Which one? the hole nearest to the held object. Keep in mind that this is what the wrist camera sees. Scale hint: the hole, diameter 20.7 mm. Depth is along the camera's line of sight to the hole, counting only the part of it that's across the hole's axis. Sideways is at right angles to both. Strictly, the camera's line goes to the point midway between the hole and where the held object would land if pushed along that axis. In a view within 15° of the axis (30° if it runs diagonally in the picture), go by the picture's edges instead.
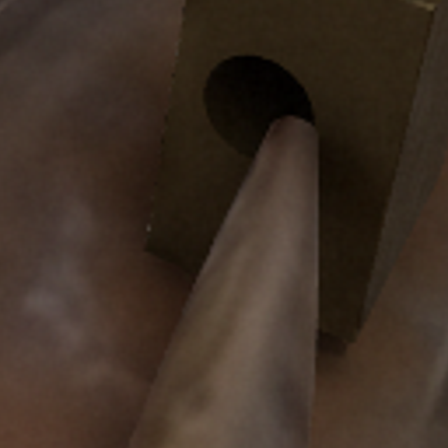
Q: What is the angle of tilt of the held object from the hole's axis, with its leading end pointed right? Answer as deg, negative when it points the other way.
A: -16
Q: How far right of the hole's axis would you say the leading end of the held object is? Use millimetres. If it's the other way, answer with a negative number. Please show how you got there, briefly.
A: Leading end at (295, 126), hole at (258, 109)
Gap along the axis ≈ 0.4 mm
Pushed straight in, it lands at (296, 125)
Its miss has a component of 40.5 px right
Scale that way ≈ 5.91 px/mm
Offset = 40.5 / 5.91 = 6.9 mm
Answer: +6.9
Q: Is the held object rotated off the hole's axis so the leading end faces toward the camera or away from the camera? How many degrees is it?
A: 4° toward
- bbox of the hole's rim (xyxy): [203, 55, 314, 162]
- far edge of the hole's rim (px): (230, 146)
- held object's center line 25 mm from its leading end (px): (268, 243)
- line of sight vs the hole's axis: 40°
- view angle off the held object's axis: 46°
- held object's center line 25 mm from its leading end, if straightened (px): (235, 212)
